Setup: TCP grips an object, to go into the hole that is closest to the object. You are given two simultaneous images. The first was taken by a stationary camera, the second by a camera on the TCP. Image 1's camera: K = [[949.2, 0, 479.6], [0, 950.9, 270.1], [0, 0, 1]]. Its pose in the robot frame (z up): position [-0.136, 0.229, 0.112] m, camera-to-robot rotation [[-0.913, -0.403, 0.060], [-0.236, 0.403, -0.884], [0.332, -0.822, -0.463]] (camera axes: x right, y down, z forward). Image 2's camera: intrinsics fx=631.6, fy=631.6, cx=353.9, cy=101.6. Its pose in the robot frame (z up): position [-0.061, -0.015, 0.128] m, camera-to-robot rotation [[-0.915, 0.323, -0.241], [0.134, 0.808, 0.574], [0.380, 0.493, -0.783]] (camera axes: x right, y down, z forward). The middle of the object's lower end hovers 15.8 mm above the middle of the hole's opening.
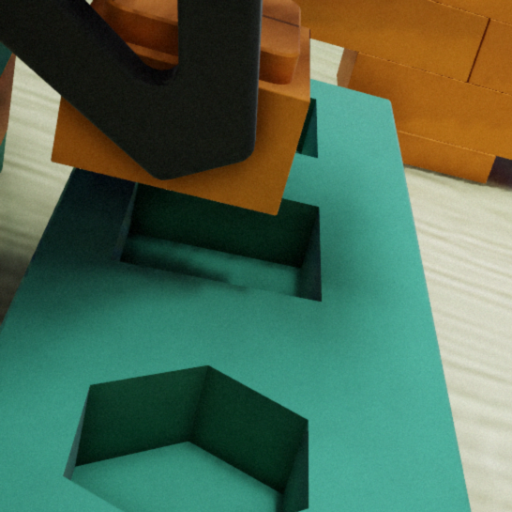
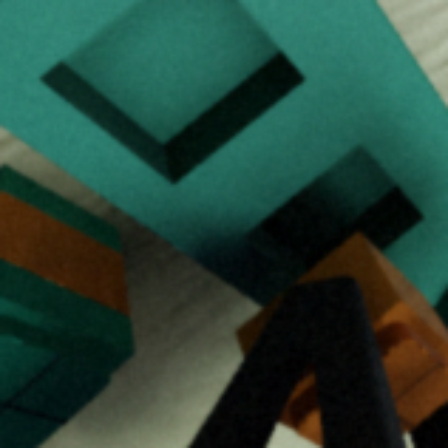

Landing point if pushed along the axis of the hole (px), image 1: (162, 227)
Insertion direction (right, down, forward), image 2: [-0.38, -0.49, 0.78]
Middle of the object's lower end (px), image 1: (179, 143)
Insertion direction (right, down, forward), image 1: [-0.33, 0.82, 0.46]
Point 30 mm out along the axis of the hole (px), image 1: (266, 70)
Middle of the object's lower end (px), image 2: (336, 312)
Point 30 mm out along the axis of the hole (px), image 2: (395, 327)
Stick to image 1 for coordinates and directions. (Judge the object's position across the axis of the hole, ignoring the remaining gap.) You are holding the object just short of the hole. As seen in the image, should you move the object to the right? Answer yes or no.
Yes
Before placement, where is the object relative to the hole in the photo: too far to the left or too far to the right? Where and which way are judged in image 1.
It's too far to the left.
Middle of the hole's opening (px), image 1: (226, 230)
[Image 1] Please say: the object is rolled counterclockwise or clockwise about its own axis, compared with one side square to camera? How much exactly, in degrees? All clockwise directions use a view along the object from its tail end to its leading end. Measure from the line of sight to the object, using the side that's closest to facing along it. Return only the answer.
Clockwise, 1 degree
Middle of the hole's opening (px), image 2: (339, 227)
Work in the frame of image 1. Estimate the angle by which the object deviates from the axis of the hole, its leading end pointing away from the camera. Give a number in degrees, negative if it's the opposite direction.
0
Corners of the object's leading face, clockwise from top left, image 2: (234, 331), (358, 230), (424, 296), (317, 382)
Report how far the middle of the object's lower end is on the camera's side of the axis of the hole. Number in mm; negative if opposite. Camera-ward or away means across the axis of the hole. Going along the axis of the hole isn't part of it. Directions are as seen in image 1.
3.8
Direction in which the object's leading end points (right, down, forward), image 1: [-0.35, 0.81, 0.46]
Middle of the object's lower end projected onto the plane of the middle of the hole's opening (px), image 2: (312, 261)
